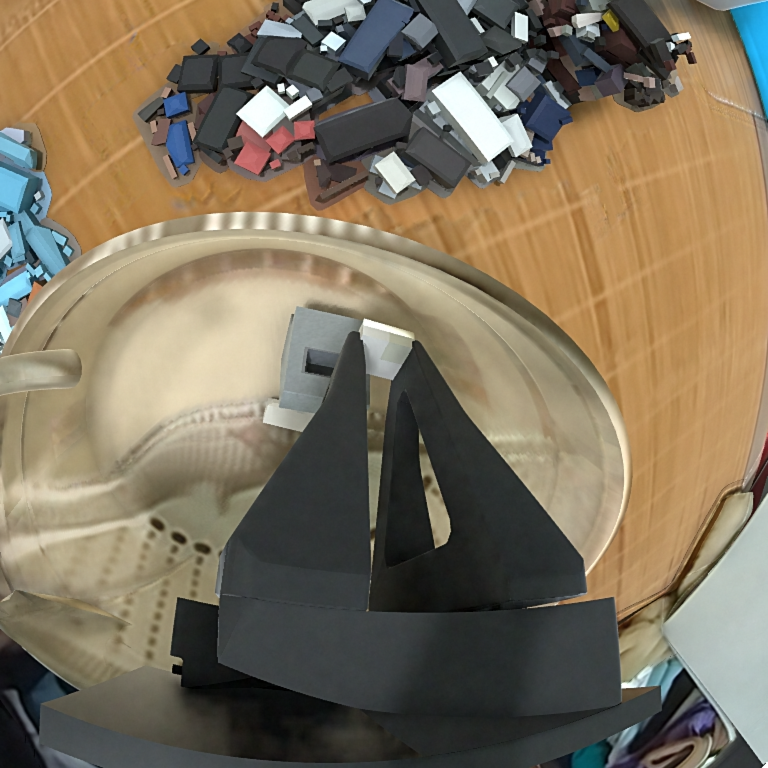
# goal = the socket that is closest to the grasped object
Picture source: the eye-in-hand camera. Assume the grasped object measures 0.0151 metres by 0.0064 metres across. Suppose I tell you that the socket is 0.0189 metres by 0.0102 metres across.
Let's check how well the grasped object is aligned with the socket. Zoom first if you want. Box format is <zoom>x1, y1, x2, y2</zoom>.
<zoom>250, 290, 440, 480</zoom>
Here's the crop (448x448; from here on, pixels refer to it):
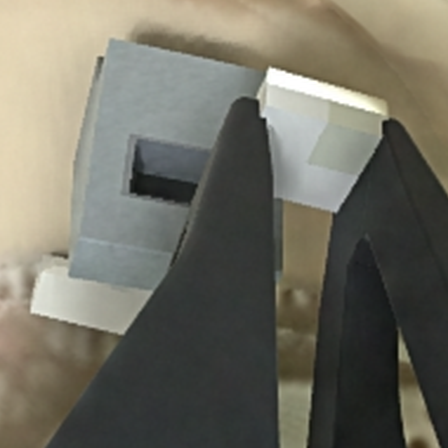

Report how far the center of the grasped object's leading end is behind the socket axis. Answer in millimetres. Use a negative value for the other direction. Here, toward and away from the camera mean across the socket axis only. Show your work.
Leading end at (287, 181), socket at (193, 176)
Gap along the axis ≈ 21.9 mm
Pushed straight in, it lands at (239, 260)
Its miss has a component of 52.6 px toward the viewer
Scale that way ≈ 5.51 px/mm
Offset = 52.6 / 5.51 = 9.5 mm
=> -9.5

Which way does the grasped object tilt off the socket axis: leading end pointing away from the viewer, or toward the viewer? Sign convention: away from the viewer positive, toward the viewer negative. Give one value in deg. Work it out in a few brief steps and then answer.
If it were straight, the grasped object would be seen about 38° from end-on
It's seen about 43° from end-on
Its back end leans 43 - 38 = 5° away from the viewer, so its leading end points toward the viewer
=> -5

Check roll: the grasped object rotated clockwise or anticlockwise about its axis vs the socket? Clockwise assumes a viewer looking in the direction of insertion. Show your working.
Across its leading end, its midline runs from (231, 166) to (342, 194)
Matched to the socket, that would run from (231, 170) to (342, 191)
So it's rolled about 4° clockwise
=> Clockwise
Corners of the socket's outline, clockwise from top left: (135, 137), (253, 161), (251, 215), (129, 193)
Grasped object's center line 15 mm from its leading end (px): (328, 103)
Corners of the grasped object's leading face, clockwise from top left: (233, 148), (343, 176), (342, 214), (229, 185)
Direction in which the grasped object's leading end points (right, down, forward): [-0.34, 0.57, 0.75]
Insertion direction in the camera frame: [-0.35, 0.50, 0.80]
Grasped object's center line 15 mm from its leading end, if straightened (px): (329, 112)
